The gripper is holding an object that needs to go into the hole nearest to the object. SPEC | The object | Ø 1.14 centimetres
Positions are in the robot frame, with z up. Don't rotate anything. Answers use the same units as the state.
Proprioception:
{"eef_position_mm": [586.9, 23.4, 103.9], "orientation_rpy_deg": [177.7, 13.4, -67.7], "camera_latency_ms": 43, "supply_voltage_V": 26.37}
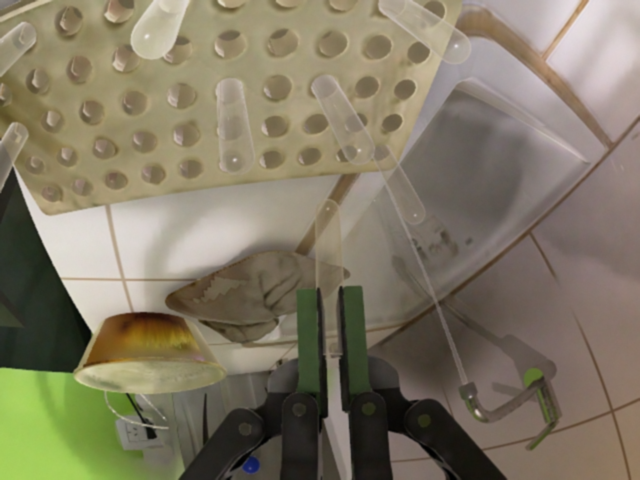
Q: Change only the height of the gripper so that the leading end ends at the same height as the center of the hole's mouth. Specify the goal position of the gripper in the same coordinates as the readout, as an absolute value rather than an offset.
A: [586.9, 23.4, 71.4]
